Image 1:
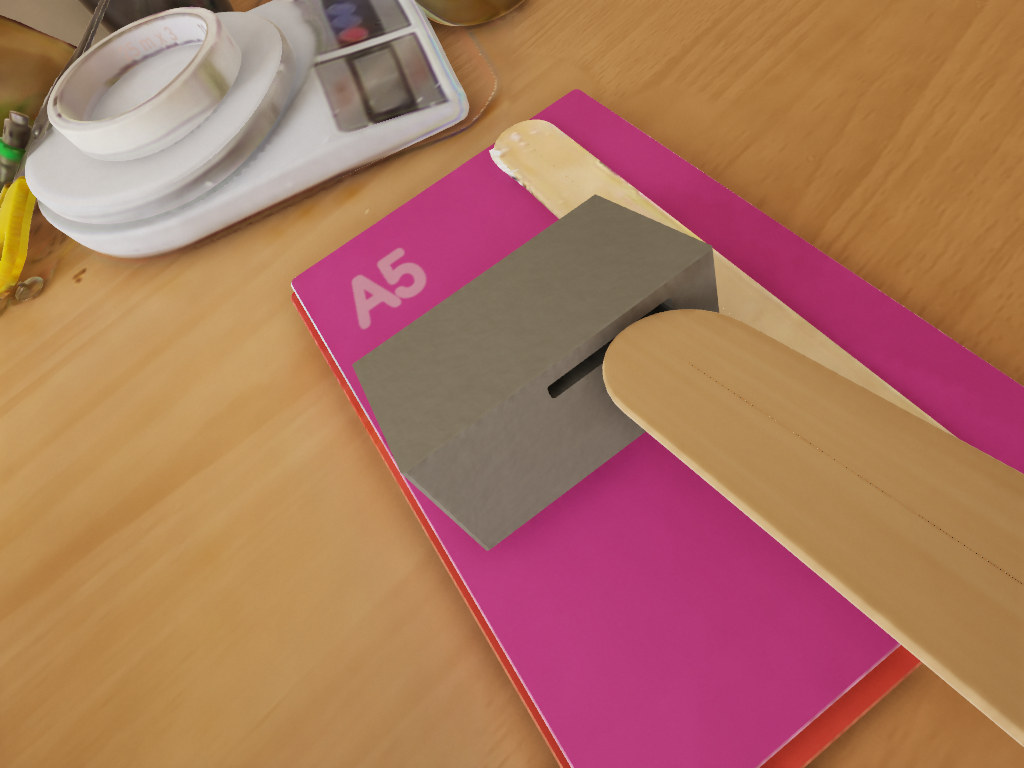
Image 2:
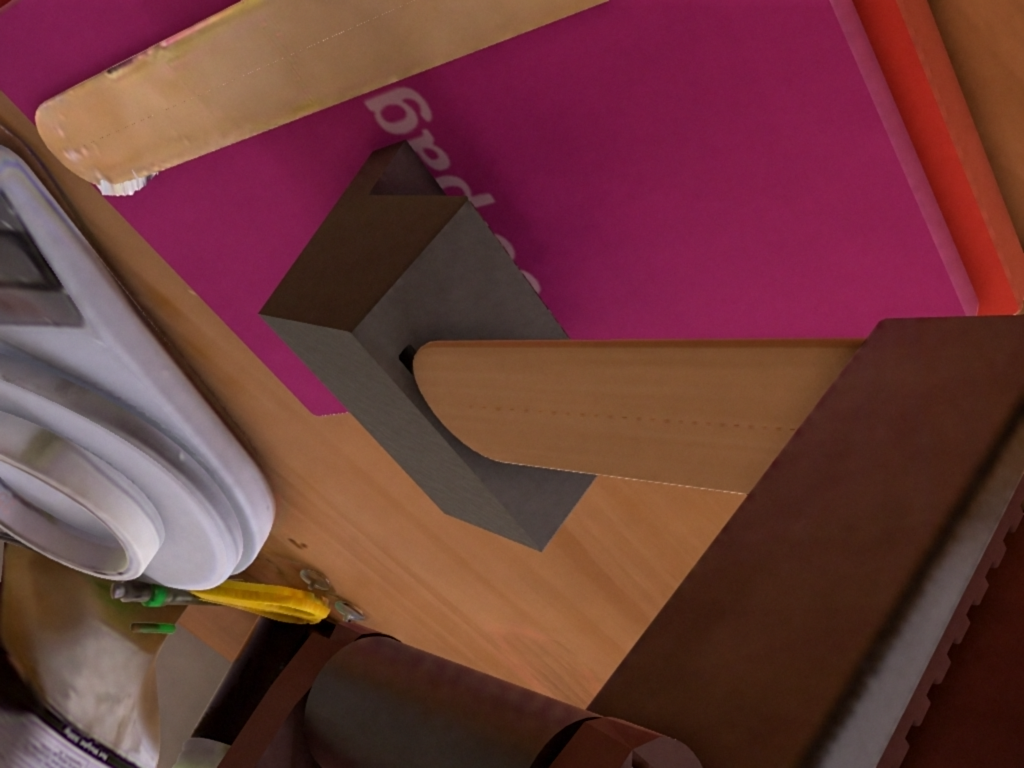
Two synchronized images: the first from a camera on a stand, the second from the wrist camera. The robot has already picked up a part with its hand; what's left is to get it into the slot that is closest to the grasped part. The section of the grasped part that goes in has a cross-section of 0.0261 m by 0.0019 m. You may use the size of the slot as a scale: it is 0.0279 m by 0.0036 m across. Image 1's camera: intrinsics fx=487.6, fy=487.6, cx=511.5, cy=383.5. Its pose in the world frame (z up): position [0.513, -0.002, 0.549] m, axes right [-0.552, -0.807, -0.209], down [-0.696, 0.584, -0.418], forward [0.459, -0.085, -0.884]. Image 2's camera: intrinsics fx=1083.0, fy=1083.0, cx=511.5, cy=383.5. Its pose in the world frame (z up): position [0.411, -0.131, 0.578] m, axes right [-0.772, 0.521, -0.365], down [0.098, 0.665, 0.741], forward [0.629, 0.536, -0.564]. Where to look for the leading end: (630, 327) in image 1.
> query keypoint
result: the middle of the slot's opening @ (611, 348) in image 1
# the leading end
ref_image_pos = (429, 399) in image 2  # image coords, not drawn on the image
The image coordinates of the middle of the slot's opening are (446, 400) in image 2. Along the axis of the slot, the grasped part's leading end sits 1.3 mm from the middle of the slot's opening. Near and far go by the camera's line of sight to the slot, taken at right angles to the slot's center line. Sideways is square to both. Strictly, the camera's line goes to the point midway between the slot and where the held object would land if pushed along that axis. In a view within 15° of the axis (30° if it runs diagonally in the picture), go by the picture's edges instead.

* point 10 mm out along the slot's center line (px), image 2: (478, 408)
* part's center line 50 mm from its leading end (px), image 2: (624, 415)
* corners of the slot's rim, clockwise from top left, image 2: (409, 342), (491, 440), (480, 454), (396, 357)
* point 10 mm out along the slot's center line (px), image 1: (648, 377)
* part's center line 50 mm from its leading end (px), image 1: (956, 548)

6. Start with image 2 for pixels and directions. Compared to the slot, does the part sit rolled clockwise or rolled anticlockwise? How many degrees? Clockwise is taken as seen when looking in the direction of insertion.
clockwise, 10.2 degrees
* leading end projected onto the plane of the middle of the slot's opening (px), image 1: (625, 324)
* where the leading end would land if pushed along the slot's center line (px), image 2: (424, 398)

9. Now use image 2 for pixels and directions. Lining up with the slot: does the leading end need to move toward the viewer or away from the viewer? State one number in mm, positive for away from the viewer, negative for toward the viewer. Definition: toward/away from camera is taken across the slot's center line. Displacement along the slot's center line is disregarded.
4.8

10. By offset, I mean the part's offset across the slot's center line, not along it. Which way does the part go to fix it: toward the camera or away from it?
Away from the camera, 4.8 mm.
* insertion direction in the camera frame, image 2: [-0.62, -0.14, 0.77]

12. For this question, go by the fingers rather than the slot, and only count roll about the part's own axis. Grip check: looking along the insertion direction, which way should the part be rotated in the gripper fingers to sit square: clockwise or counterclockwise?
Counterclockwise

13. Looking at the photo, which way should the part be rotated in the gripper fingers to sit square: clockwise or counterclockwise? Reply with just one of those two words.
counterclockwise
